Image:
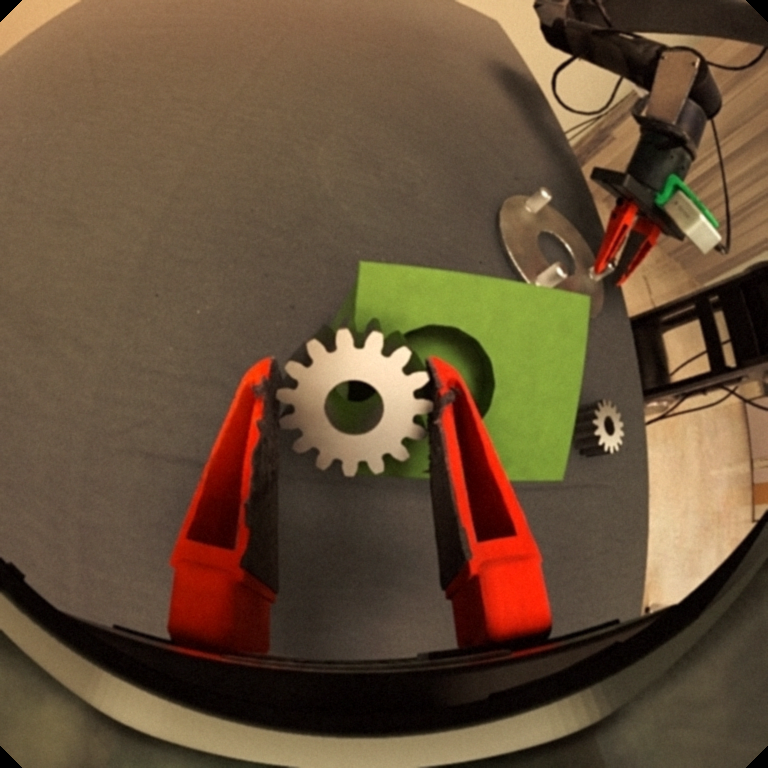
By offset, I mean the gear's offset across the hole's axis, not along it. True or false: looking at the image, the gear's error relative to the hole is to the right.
False
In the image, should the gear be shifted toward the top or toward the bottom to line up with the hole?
Toward the bottom
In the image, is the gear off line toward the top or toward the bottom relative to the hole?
Toward the top
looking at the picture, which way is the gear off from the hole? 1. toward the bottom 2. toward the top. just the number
2
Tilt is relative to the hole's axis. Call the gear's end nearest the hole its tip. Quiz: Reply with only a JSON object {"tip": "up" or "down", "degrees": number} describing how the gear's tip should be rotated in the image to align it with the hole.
{"tip": "down", "degrees": 9}
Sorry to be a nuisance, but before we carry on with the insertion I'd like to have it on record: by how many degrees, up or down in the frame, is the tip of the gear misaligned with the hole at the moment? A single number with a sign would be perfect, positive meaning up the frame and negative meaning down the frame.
+9°
